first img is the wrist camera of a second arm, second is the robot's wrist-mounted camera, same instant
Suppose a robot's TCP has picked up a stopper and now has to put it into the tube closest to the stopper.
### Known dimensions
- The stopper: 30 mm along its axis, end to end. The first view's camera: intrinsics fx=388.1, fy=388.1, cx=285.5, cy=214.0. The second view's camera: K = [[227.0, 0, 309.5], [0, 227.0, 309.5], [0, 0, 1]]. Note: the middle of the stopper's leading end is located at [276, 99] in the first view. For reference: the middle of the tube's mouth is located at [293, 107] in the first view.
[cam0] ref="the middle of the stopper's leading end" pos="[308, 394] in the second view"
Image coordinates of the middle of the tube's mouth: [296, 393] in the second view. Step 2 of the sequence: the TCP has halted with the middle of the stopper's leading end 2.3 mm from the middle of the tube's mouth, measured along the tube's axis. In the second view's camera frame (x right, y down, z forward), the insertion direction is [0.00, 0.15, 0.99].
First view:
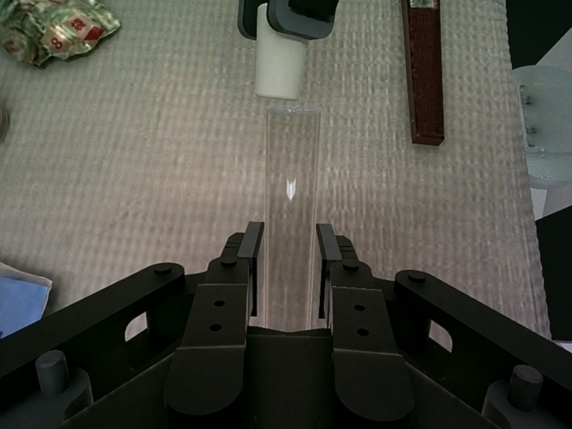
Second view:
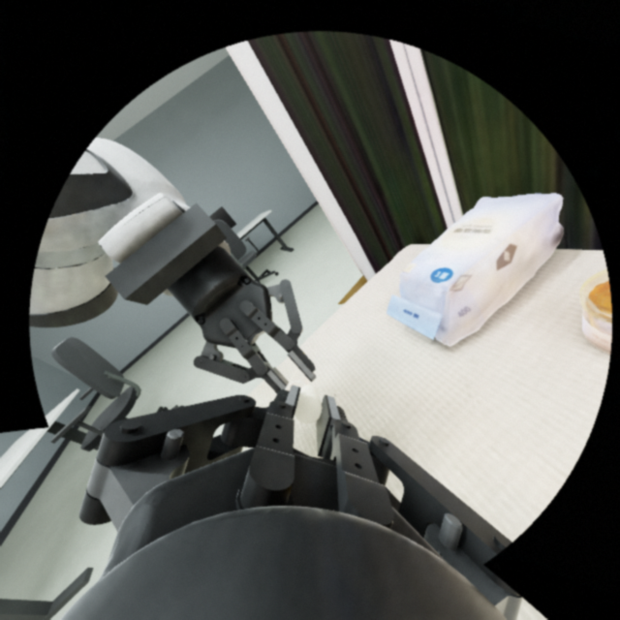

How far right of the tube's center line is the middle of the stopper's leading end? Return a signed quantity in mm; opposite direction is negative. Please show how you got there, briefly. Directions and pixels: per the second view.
Leading end at [308, 394], tube at [296, 393]
Gap along the axis ≈ 2.3 mm
Pushed straight in, it lands at [308, 394]
Its miss has a component of 11.5 px right
Scale that way ≈ 1.24 px/mm
Offset = 11.5 / 1.24 = 9.3 mm
=> 9.3

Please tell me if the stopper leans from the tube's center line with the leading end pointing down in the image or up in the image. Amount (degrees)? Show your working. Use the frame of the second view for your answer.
Leading end at [308, 394]
30 mm back along its center line: [307, 409]
If it were straight, that would be at [308, 404]
The difference has a component of 5.0 px down in the image
At about 1.58 px/mm, that's 5.0 / 1.58 = 3.2 mm
Its tail end leans asin(3.2 / 30) = 6° that way, so its leading end points up in the image
=> 6° up
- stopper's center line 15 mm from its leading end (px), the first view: [280, 55]
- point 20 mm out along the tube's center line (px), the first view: [295, 45]
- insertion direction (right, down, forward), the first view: [-0.03, 0.94, 0.33]
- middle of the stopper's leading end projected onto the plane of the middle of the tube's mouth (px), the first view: [276, 105]
